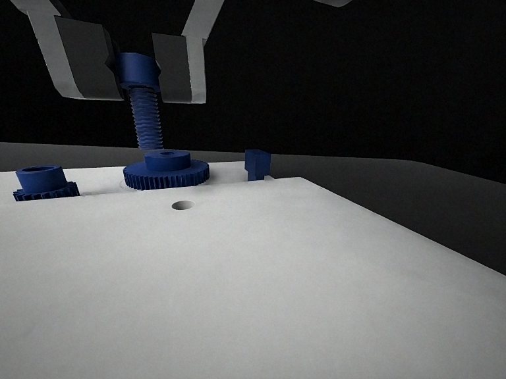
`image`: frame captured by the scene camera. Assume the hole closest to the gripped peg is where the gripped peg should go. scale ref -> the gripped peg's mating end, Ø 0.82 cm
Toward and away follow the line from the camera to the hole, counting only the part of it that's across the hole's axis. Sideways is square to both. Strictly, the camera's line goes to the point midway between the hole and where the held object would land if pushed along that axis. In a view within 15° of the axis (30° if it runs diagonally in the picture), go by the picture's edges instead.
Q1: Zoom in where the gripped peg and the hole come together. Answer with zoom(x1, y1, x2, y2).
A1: zoom(50, 50, 300, 300)
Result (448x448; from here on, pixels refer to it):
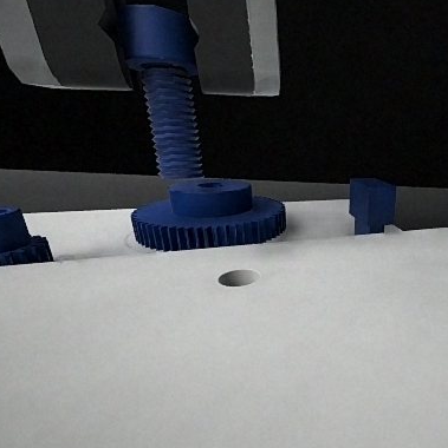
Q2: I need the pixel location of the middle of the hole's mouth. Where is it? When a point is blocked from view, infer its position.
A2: (239, 277)
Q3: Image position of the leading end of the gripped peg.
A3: (182, 178)
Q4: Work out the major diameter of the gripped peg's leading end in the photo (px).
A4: 46
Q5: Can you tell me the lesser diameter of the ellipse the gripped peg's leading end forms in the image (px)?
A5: 1
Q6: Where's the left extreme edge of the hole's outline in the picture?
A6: (218, 280)
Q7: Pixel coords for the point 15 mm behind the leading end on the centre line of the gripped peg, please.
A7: (170, 99)
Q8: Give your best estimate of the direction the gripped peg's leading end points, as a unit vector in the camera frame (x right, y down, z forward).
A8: [0.02, 0.97, 0.25]
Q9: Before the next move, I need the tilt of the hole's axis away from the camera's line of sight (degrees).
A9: 65
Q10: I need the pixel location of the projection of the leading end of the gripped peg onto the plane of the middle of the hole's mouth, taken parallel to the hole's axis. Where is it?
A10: (198, 278)
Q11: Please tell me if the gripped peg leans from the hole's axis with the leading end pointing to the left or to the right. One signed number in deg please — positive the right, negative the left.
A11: 0
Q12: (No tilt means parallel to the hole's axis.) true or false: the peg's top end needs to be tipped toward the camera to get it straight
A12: true
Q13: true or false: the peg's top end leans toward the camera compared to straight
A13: false
